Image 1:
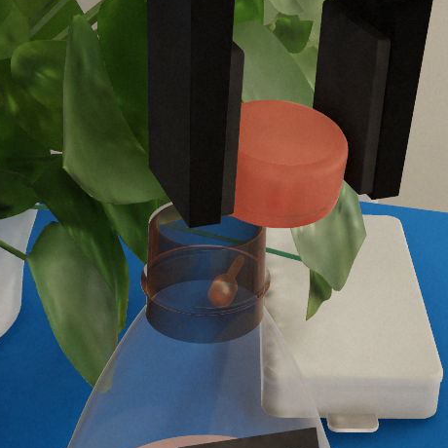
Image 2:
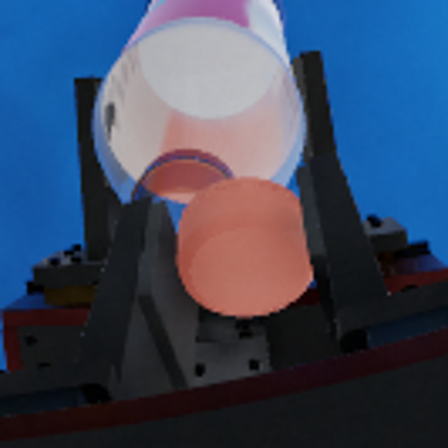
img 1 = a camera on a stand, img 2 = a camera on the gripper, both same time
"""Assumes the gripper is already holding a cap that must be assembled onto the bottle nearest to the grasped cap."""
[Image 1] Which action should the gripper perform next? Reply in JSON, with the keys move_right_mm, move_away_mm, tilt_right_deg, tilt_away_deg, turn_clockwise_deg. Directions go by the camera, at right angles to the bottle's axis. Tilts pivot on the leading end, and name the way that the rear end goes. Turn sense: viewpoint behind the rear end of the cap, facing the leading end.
{"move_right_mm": -13.6, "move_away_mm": -7.0, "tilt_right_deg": -4, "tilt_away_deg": 10, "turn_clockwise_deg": 0}
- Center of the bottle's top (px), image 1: (208, 222)
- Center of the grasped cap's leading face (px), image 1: (272, 187)
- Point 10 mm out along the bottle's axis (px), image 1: (209, 180)
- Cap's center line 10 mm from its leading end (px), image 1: (278, 150)
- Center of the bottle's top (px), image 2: (182, 235)
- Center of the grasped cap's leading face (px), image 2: (244, 228)
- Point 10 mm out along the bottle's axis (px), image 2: (179, 257)
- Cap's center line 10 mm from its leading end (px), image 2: (246, 256)
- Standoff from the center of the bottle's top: 5.6 mm
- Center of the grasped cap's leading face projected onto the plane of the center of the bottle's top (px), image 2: (244, 216)
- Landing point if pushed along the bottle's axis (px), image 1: (271, 210)
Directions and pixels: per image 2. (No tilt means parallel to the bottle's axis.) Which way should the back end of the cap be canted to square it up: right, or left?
It should be canted left.
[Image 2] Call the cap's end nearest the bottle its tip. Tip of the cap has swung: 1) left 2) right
1
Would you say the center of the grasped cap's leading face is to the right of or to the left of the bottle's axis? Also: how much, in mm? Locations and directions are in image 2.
14.1 mm right
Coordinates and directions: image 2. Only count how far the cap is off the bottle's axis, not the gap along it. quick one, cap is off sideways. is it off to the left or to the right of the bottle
to the right
